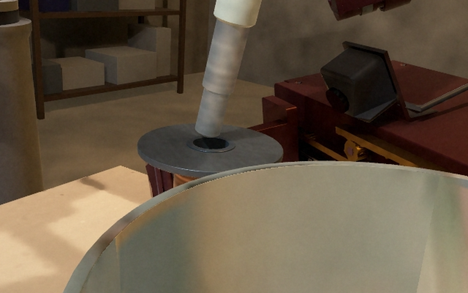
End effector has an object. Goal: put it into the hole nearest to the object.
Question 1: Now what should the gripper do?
Swing the object's tail end 10° to the left and 8° further from the camera, pivoting on its lower end. Move the object 1.8 mm to the right and 3.4 mm nearer to the camera. Then push it straight in.
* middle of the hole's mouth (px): (211, 143)
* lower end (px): (207, 132)
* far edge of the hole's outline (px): (211, 137)
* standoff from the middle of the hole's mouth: 2.9 mm
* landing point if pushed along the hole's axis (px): (206, 139)
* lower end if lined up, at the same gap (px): (211, 135)
